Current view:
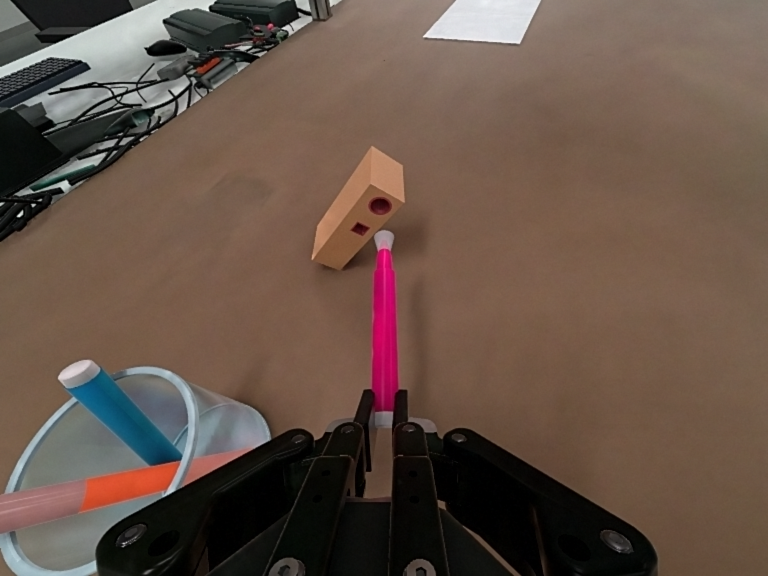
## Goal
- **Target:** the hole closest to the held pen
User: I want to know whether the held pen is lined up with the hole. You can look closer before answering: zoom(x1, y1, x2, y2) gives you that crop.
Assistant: zoom(320, 180, 480, 340)
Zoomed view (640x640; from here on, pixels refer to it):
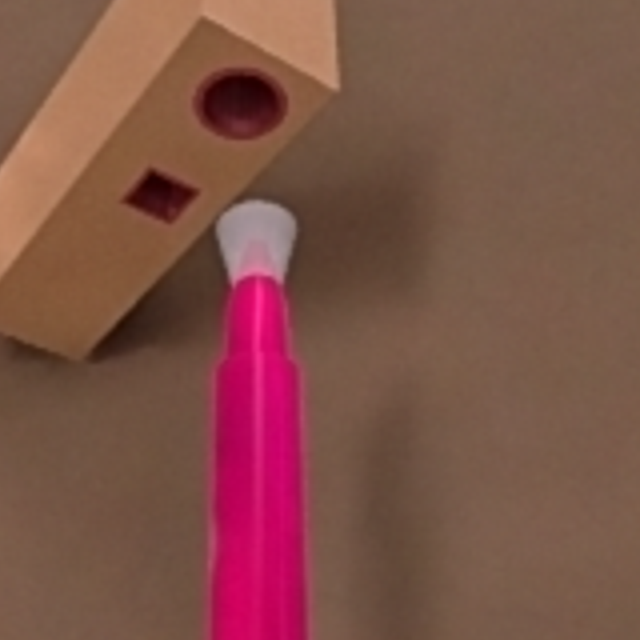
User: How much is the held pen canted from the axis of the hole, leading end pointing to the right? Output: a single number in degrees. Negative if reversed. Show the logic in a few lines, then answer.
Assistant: Leading end at (256,221)
50 mm back along its center line: (258,450)
If it were straight, that would be at (257,449)
The difference has a component of 0.8 px to the right
At about 6.07 px/mm, that's 0.8 / 6.07 = 0.1 mm
Its back end leans asin(0.1 / 50) = 0° that way
Answer: 0
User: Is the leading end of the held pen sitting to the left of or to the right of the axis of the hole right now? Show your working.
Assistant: Leading end at (256,221), hole at (240,104)
Gap along the axis ≈ 33.5 mm
Pushed straight in, it lands at (256,98)
Its miss has a component of 15.8 px to the right
Scale that way ≈ 4.89 px/mm
Offset = 15.8 / 4.89 = 3.2 mm
Answer: Right
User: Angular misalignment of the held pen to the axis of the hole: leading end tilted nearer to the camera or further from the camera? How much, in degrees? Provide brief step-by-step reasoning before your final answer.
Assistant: Leading end at (256,221)
50 mm back along its center line: (258,450)
If it were straight, that would be at (257,449)
The difference has a component of 1.5 px further from the camera
At about 3.13 px/mm, that's 1.5 / 3.13 = 0.5 mm
Its back end leans asin(0.5 / 50) = 1° that way, so its leading end points nearer to the camera
Answer: 1 degree nearer
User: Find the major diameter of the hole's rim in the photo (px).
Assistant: 77
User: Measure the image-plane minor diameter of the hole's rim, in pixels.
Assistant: 60
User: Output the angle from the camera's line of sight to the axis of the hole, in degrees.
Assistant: 42
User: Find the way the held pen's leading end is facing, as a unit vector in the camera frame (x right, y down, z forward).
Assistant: [0.00, -0.85, 0.52]
